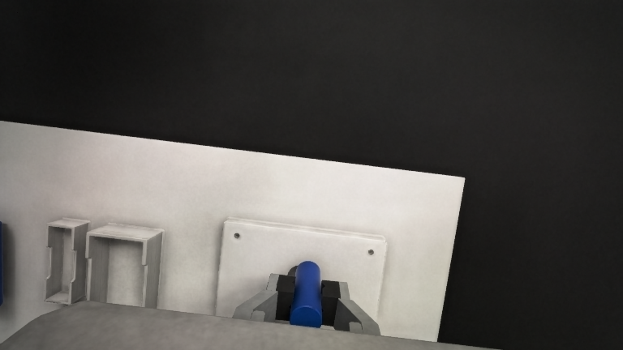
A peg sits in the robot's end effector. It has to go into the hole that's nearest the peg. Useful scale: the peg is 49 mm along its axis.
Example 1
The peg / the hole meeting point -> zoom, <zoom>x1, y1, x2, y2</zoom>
<zoom>250, 220, 360, 330</zoom>
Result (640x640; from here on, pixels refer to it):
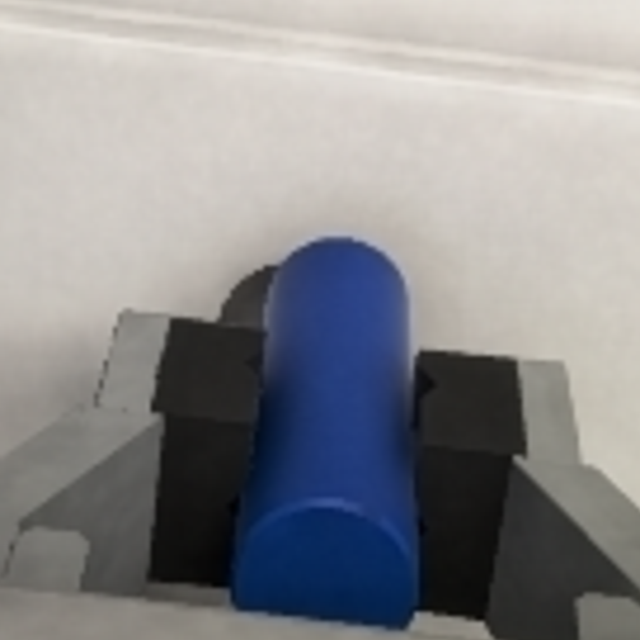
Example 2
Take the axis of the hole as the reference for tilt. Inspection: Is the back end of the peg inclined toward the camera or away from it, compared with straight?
The back end is inclined 4° away from the camera.
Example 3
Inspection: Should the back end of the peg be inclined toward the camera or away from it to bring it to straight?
The back end should be inclined 4° toward the camera.
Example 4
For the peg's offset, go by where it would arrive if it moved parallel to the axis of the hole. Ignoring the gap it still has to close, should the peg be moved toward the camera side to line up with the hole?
No
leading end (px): x=337, y=303
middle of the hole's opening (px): x=290, y=336
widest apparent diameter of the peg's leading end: 142 px
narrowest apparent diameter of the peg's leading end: 133 px
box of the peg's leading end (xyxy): [267, 236, 408, 369]
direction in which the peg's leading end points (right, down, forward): [0.01, -0.16, 0.99]
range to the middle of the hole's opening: 20.9 cm
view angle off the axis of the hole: 25°
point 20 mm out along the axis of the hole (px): x=280, y=422
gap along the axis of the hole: 5.7 mm
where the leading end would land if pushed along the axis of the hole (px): x=339, y=282
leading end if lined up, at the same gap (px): x=288, y=359
